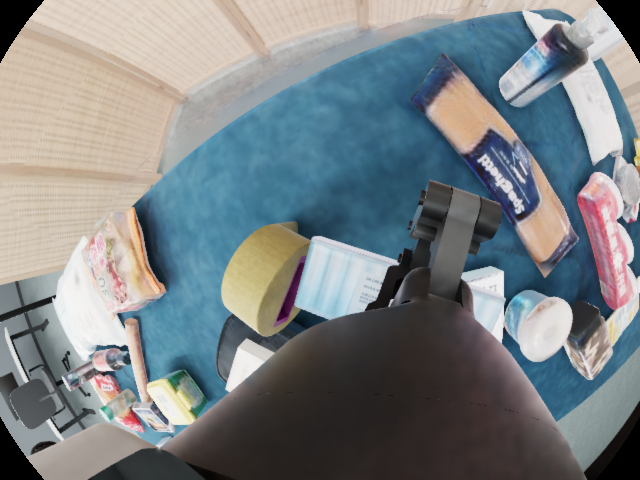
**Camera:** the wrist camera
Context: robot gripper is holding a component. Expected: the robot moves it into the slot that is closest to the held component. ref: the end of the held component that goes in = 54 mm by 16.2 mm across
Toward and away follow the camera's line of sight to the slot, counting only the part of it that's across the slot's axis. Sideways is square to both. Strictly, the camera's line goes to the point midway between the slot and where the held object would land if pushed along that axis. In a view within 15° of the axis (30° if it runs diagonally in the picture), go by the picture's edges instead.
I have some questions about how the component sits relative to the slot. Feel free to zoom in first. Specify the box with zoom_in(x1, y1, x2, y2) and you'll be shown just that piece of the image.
zoom_in(220, 90, 590, 460)
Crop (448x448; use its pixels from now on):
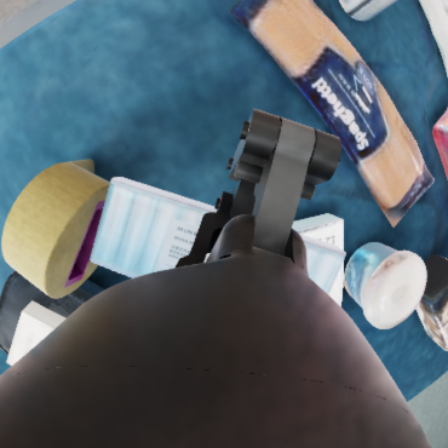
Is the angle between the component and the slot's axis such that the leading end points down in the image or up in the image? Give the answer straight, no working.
Down
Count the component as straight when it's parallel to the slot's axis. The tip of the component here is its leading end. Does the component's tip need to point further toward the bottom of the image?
No
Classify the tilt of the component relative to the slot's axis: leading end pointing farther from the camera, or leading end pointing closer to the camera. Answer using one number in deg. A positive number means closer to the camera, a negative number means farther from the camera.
3.5
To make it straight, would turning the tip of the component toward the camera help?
No
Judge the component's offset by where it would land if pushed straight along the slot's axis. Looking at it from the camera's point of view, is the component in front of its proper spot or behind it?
front
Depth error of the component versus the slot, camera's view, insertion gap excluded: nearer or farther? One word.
nearer
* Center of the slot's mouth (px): (88, 244)
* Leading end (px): (103, 218)
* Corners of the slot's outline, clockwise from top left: (96, 209), (110, 207), (82, 273), (67, 281)
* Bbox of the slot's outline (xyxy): [67, 207, 110, 281]
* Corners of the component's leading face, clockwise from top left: (110, 177), (118, 175), (97, 254), (88, 261)
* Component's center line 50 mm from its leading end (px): (181, 246)
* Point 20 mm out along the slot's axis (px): (111, 258)
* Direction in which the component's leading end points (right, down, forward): [-0.91, -0.30, 0.28]
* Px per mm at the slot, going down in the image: 1.4
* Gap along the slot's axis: 13 mm
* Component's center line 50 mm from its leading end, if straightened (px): (175, 258)
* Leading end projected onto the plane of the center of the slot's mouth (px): (87, 209)
